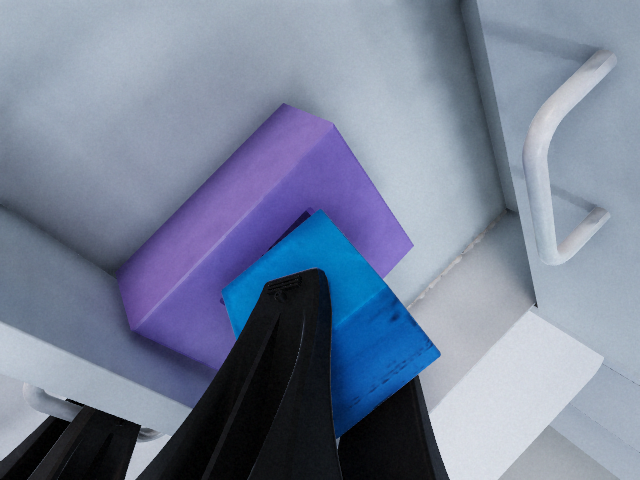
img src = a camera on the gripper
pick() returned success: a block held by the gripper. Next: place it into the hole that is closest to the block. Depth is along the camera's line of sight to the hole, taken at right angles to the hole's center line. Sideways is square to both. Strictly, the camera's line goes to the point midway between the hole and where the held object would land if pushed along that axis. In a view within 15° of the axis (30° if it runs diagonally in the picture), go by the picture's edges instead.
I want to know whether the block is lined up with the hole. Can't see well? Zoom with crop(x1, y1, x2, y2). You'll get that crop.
crop(60, 60, 430, 430)
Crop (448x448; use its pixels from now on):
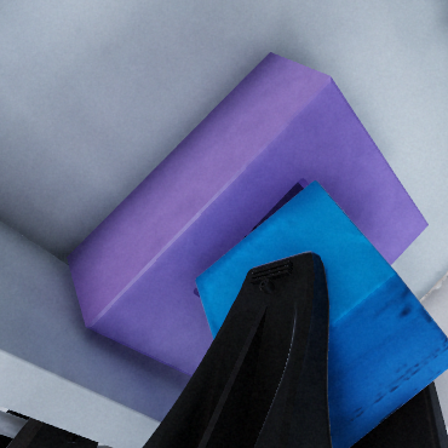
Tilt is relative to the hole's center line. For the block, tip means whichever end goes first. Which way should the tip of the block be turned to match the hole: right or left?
Left
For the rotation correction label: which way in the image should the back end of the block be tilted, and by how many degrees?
Right, 9°
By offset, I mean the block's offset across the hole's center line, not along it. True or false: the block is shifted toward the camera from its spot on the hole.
True
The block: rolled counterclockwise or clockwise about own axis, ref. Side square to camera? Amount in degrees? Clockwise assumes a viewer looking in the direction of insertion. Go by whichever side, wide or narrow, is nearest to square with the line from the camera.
counterclockwise, 11°
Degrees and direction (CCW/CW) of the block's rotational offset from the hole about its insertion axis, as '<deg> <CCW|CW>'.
2 CW
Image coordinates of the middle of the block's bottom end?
[295, 269]
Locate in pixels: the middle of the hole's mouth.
[290, 271]
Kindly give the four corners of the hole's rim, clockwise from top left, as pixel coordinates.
[302, 176], [370, 254], [281, 349], [191, 292]
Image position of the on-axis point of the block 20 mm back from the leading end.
[319, 308]
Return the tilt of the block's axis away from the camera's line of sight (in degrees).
43°
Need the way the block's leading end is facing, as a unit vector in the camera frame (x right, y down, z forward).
[-0.38, -0.51, 0.77]
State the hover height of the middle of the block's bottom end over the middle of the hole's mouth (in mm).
7.5 mm
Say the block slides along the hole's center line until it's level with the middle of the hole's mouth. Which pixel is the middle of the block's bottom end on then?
[285, 258]
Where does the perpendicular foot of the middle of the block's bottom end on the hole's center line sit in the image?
[301, 282]
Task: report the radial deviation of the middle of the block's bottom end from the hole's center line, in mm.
6.6 mm
